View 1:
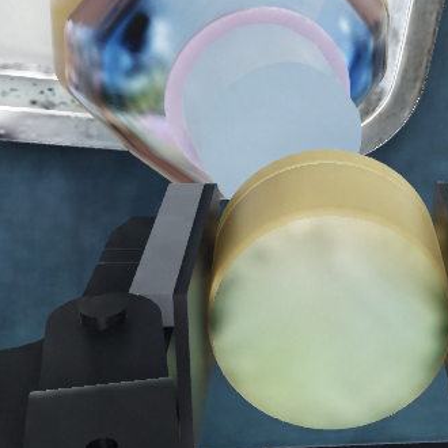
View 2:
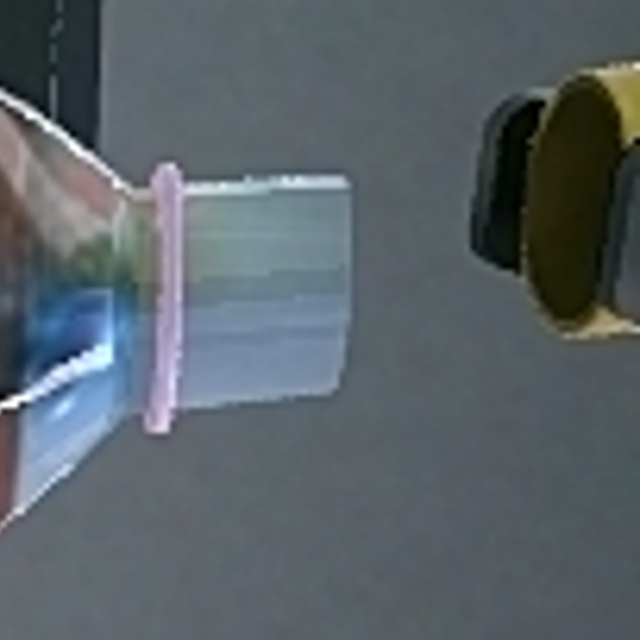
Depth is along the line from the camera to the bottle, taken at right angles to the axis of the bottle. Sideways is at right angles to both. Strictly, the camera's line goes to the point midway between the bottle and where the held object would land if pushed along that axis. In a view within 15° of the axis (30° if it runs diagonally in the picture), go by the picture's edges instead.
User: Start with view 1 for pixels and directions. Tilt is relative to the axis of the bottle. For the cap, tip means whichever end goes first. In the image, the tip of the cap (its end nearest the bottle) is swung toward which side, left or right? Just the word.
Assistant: right

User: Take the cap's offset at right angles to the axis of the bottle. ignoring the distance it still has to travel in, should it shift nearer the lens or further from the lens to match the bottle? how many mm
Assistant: nearer the lens, 7 mm

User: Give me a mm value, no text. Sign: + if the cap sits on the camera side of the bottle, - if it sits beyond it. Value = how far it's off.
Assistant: -7

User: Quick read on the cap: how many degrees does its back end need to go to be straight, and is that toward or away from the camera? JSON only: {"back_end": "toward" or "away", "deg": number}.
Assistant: {"back_end": "away", "deg": 7}

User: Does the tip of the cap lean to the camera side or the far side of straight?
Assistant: It leans to the far side, by 7°.

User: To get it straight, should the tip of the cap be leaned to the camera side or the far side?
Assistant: Lean it 7° to the camera side.
